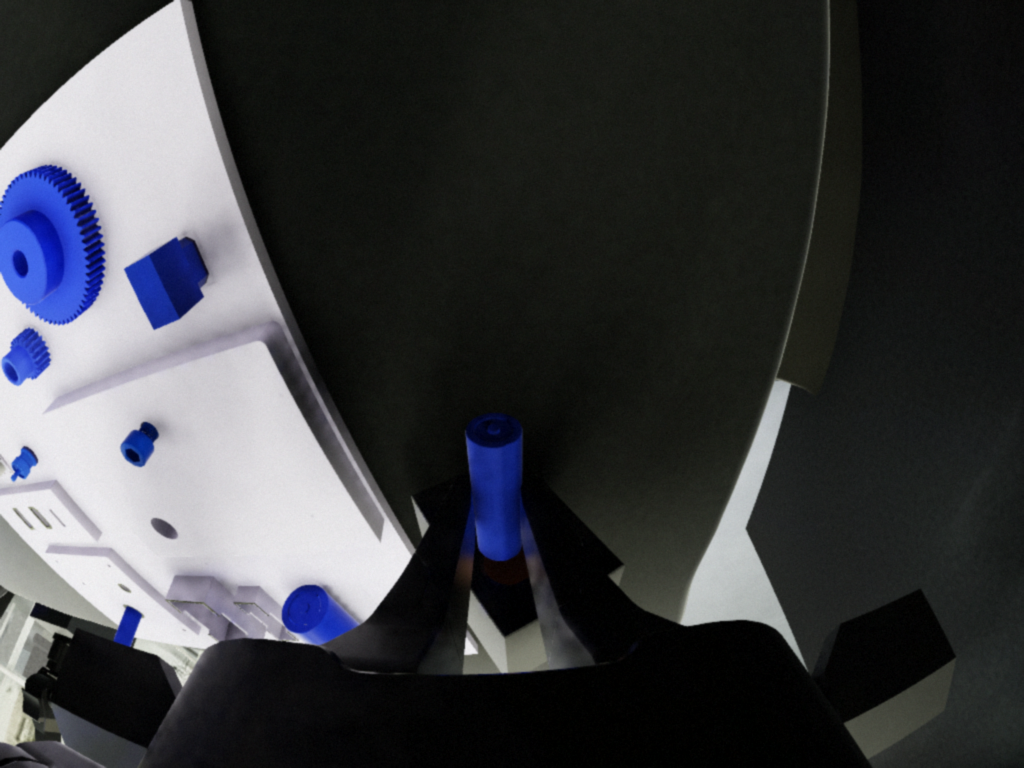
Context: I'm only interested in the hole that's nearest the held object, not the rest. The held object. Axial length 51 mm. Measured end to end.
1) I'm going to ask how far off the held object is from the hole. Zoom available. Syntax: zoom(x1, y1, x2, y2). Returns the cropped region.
zoom(370, 440, 600, 670)
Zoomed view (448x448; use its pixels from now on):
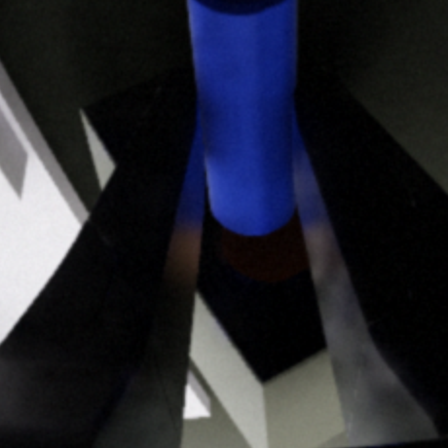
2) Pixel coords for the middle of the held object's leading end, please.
(253, 205)
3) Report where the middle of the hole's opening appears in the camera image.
(271, 239)
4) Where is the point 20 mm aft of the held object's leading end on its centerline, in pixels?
(249, 130)
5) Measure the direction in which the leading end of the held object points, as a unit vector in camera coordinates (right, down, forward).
[0.01, 0.83, 0.56]
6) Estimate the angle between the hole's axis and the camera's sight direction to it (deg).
33
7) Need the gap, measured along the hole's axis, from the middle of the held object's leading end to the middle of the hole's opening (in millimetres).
2.0
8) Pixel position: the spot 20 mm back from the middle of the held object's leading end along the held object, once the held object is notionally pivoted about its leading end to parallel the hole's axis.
(248, 132)
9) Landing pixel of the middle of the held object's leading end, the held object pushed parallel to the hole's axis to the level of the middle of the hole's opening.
(253, 212)
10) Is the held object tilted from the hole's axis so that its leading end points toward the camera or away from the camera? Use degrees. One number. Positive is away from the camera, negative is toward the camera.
-1
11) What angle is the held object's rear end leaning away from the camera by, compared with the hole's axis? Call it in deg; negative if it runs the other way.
+1
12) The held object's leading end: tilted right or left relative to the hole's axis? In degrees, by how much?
1° left
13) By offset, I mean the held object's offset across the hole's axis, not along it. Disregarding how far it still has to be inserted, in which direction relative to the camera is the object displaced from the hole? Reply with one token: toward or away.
away
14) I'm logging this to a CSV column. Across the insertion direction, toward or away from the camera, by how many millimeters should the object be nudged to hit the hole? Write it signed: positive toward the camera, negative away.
5.8
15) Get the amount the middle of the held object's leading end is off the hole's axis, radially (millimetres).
6.4
